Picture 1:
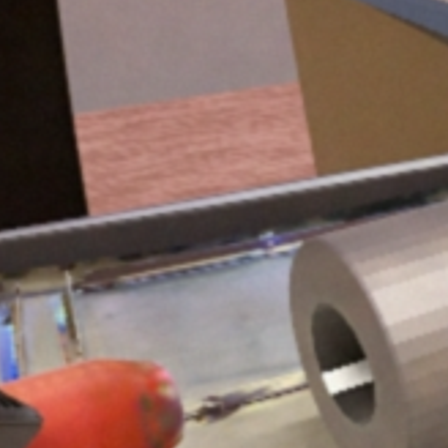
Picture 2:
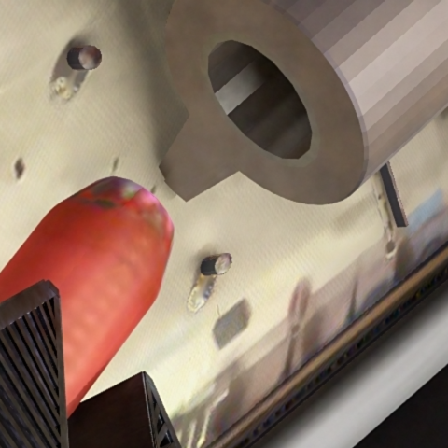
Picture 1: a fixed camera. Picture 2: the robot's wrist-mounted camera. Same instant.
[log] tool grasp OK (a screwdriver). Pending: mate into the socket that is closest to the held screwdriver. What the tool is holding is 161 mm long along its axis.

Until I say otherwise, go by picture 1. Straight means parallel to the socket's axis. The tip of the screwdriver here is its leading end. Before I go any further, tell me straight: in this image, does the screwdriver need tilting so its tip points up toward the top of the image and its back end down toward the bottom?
No

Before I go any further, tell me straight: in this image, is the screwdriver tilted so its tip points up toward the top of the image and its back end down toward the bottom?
Yes

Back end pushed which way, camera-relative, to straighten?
Away from the camera.

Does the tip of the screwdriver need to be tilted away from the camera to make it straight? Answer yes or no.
no

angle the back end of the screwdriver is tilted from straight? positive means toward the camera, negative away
+11°

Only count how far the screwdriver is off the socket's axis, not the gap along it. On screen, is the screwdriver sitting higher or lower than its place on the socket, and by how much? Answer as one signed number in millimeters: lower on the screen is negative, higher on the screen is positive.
+3.6 mm
